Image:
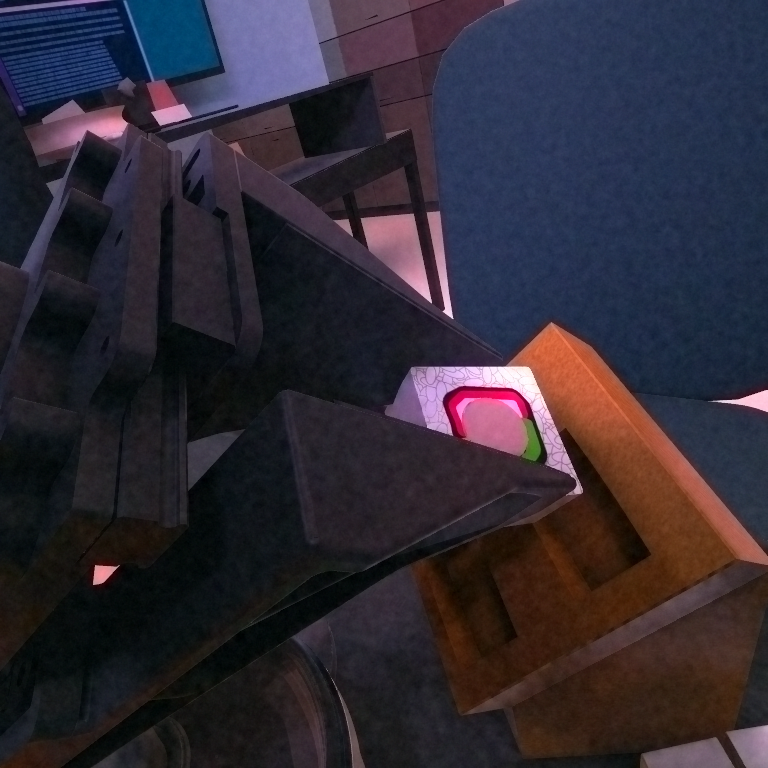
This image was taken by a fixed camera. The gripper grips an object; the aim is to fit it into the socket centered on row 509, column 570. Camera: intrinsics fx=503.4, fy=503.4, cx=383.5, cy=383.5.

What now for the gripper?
Swing the object's back end 18° up in the image and 15° toward the camera, pivoting on its leading end. Roll it 13° counterclockwise, as seen from its back end. Move the object 0.0141 m down in the image and 0.0101 m toward the camera. Then push it straight in.
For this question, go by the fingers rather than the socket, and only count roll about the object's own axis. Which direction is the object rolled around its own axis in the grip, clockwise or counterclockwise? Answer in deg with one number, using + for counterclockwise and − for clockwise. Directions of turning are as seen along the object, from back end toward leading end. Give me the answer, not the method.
-10
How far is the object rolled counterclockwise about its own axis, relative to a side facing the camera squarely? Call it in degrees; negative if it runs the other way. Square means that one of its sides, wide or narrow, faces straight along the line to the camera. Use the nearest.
24
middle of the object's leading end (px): (533,444)
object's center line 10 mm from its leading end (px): (502,446)
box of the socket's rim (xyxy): [507, 426, 653, 602]
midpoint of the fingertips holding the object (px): (518,431)
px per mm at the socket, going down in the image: 3.8
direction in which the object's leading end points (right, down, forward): [0.93, -0.01, 0.37]
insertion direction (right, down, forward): [0.76, 0.27, 0.59]
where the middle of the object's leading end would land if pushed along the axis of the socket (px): (551,450)
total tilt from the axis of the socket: 23°
